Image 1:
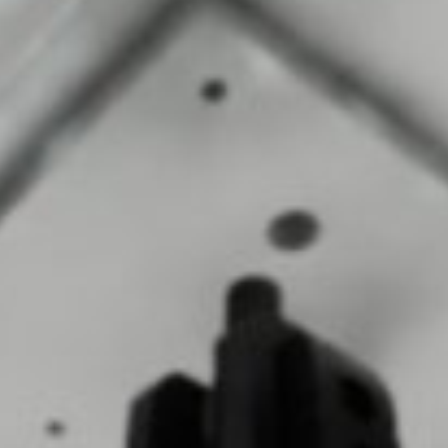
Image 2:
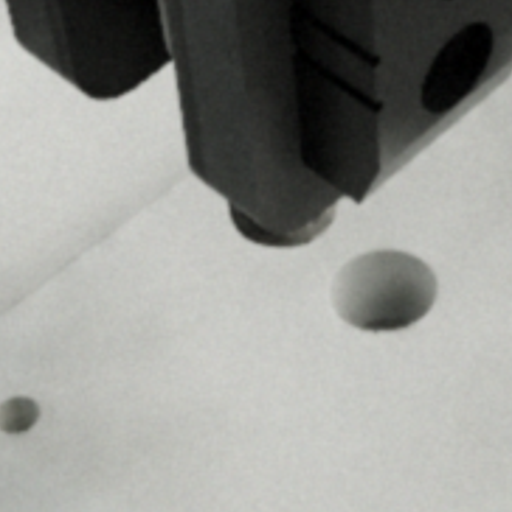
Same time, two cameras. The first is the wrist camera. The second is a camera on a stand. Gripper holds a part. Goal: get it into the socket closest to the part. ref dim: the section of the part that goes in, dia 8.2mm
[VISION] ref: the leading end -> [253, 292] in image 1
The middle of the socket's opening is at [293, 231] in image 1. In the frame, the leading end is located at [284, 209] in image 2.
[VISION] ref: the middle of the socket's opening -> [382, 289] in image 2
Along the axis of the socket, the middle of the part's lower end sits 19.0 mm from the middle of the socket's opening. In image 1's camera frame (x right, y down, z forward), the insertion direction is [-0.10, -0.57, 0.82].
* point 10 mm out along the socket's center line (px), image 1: [300, 274]
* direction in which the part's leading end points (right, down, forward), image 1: [0.00, -0.58, 0.81]
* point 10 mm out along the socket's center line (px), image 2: [373, 207]
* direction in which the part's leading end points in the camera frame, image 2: [0.11, 0.68, 0.72]
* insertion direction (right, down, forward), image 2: [0.12, 0.75, 0.65]
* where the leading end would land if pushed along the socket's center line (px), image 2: [307, 368]
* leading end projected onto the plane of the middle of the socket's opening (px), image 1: [243, 208]

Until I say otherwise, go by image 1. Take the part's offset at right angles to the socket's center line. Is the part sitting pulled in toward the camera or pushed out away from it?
Pulled in toward the camera, 6.9 mm.

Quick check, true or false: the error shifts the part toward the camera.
True

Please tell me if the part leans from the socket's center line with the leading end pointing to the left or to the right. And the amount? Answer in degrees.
right, 5.6°

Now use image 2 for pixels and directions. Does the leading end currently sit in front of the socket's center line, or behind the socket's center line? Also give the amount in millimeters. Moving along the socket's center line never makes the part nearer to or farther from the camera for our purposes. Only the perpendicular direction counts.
in front, 7.6 mm
